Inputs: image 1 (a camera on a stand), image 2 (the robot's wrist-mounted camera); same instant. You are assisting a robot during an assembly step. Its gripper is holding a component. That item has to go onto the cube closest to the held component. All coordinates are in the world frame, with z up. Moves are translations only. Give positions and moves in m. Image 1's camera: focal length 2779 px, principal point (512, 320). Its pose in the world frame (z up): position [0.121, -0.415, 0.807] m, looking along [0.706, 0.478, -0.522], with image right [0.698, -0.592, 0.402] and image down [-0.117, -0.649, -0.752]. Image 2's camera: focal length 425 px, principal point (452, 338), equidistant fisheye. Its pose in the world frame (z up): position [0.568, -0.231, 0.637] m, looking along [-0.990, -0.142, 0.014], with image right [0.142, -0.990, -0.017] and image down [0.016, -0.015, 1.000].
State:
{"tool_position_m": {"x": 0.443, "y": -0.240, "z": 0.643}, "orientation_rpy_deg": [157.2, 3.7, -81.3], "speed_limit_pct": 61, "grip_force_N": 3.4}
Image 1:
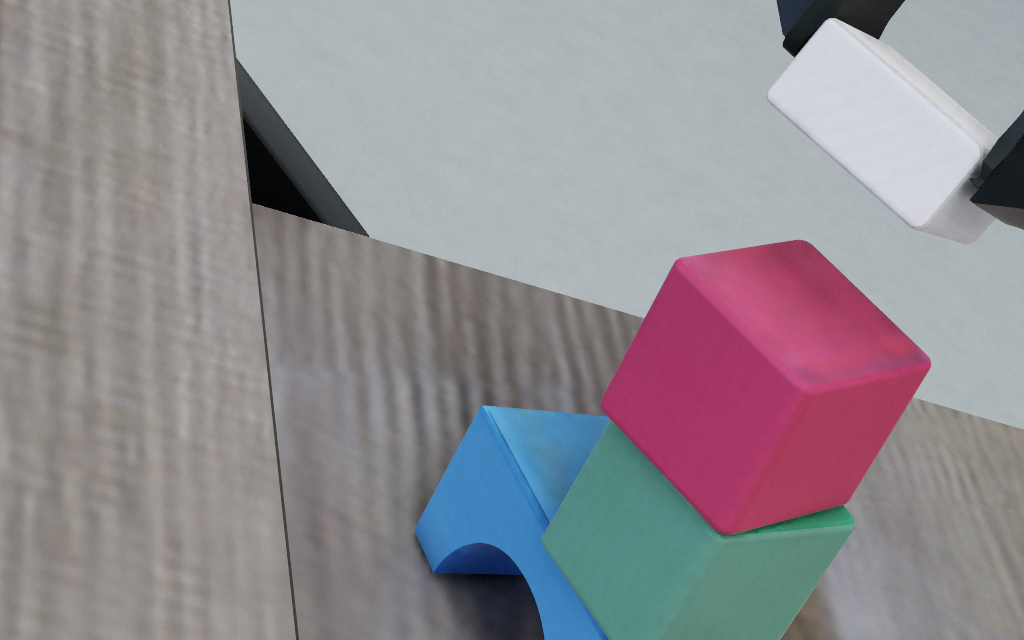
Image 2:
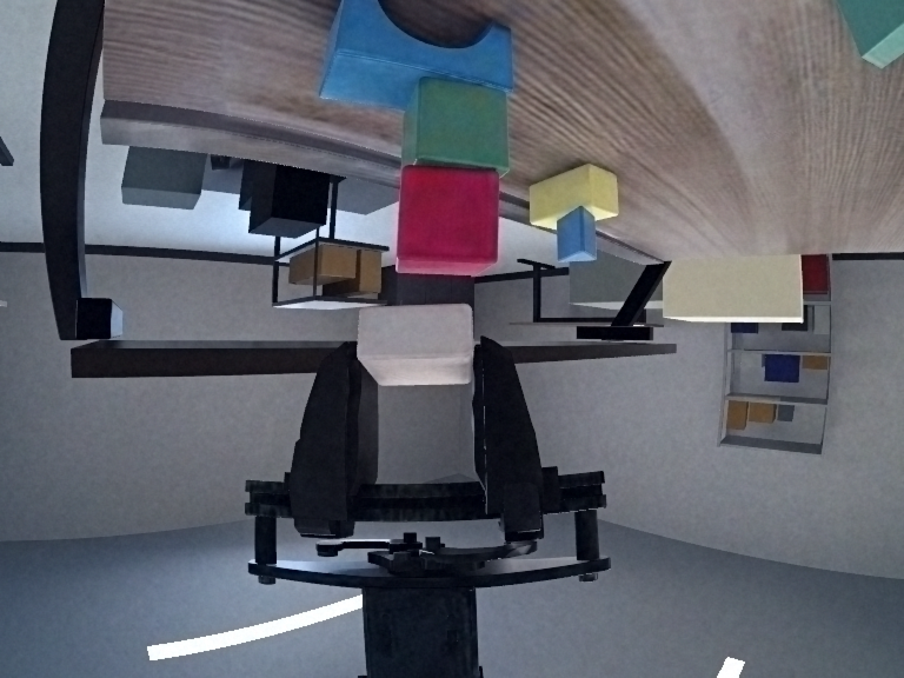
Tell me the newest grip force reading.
3.4 N
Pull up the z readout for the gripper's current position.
0.643 m
